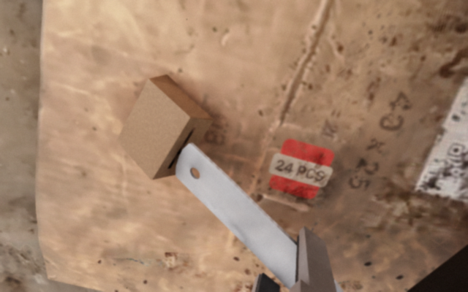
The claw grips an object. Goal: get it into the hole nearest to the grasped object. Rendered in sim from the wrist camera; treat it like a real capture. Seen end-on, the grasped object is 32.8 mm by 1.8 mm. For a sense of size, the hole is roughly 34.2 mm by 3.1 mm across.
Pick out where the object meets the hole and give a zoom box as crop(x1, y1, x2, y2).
crop(90, 62, 320, 292)
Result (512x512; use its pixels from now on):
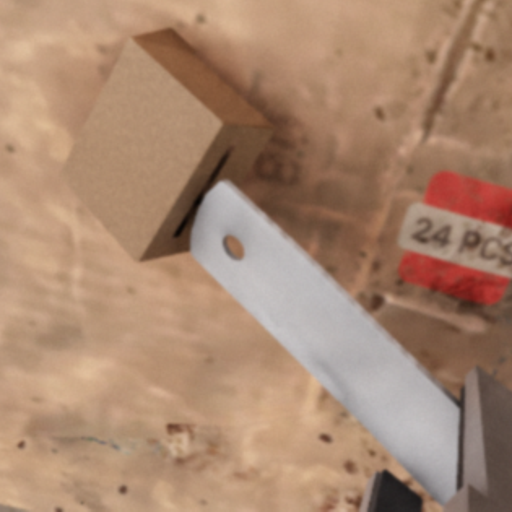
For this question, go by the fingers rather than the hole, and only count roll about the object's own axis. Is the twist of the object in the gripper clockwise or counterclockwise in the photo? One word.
counterclockwise
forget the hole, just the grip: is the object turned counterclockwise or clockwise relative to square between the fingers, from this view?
counterclockwise
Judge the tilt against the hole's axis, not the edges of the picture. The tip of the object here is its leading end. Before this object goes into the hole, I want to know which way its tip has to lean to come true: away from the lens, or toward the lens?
Away from the lens
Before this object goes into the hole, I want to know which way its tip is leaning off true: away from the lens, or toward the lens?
Toward the lens
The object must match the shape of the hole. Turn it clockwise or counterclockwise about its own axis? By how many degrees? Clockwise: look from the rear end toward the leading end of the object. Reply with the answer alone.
Clockwise, 20 degrees
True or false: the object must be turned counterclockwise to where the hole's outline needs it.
False
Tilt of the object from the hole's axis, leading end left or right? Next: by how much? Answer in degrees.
Left, 1 degree
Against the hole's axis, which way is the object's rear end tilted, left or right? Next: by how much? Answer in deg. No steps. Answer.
Right, 1 degree
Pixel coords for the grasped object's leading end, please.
(200, 209)
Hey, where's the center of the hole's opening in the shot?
(202, 193)
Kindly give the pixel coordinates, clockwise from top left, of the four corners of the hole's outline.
(229, 145), (235, 146), (178, 236), (171, 237)
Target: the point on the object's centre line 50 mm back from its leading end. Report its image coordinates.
(326, 334)
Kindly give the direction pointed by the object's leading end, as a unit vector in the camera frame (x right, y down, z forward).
[-0.72, -0.65, 0.24]
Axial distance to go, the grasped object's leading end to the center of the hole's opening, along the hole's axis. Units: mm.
3.2 mm
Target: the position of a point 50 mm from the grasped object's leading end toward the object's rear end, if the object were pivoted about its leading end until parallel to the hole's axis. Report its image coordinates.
(323, 335)
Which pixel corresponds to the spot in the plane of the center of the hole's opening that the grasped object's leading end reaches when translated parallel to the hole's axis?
(193, 202)
